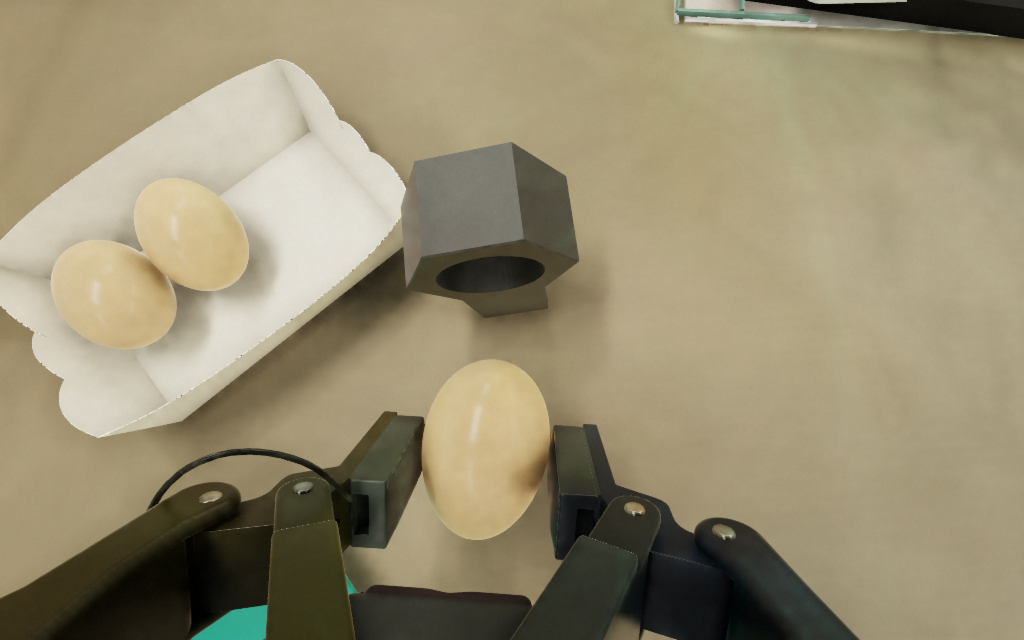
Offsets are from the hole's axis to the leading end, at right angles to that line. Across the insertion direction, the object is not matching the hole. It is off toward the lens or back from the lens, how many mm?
Toward the lens, 13 mm.
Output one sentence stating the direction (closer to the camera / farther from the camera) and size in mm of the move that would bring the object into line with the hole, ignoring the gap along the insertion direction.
Move it 13 mm farther from the camera.
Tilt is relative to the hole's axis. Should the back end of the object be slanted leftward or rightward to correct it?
It should be slanted rightward.
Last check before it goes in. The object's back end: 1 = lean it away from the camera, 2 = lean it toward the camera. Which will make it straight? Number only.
2
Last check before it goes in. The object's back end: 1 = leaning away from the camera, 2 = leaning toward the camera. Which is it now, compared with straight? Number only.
1
